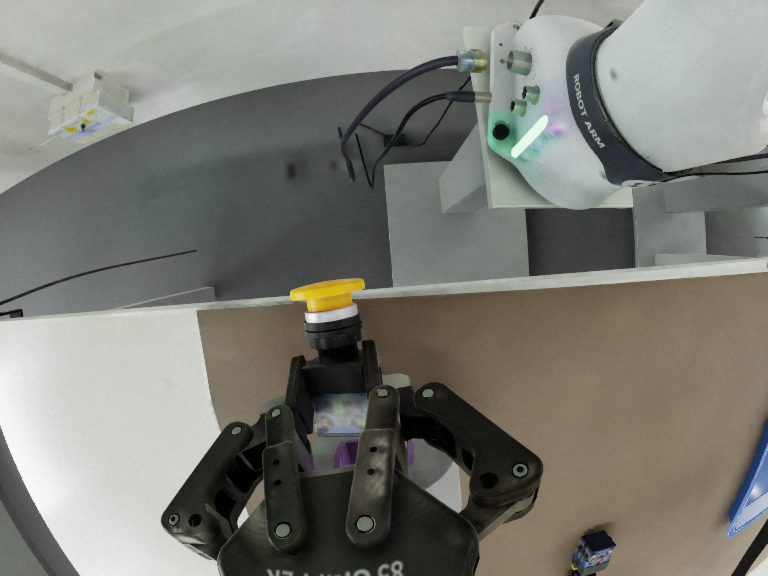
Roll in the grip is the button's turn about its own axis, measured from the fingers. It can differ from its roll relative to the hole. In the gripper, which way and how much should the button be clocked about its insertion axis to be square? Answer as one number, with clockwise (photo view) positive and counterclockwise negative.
-12°
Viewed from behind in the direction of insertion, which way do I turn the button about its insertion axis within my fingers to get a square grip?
Anticlockwise
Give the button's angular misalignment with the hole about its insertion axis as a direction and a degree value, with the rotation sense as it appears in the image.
clockwise 13 deg
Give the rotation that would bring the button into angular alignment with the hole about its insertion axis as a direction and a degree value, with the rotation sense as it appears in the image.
anticlockwise 13 deg
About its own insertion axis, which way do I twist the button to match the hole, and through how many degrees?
Counterclockwise, through 13 degrees.
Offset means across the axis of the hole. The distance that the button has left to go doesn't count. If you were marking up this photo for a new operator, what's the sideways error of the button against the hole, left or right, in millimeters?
Left, 8 mm
